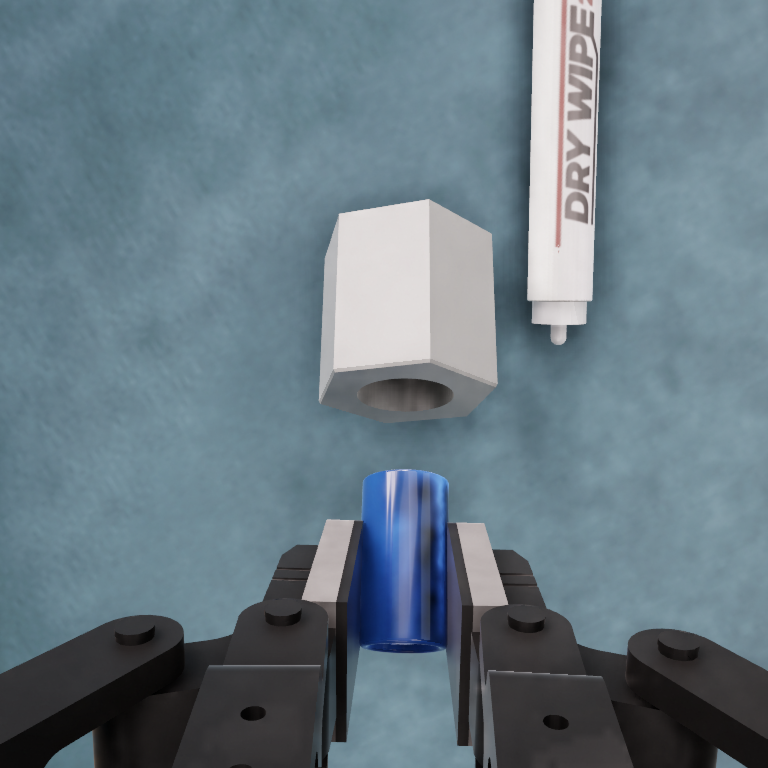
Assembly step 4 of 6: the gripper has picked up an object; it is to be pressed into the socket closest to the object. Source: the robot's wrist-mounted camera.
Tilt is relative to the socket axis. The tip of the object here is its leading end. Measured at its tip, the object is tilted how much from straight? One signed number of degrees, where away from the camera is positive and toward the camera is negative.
+4°

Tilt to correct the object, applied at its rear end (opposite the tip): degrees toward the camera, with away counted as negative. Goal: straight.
-4°

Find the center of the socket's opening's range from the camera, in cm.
16.4 cm

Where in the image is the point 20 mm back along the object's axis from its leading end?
(404, 589)

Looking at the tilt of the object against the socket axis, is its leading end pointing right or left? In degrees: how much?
1° right

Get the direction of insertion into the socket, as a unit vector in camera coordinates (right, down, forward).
[0.01, -0.94, 0.35]

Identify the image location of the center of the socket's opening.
(405, 395)

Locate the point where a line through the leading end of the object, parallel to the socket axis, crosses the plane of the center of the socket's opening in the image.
(405, 396)

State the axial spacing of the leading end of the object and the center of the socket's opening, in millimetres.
17.2

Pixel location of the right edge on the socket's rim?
(453, 396)

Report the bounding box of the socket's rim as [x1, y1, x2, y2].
[357, 378, 453, 411]

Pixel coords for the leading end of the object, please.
(405, 482)

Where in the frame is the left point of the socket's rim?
(357, 395)

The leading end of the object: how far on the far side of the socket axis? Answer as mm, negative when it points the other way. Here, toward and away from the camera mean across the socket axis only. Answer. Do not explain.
0.5
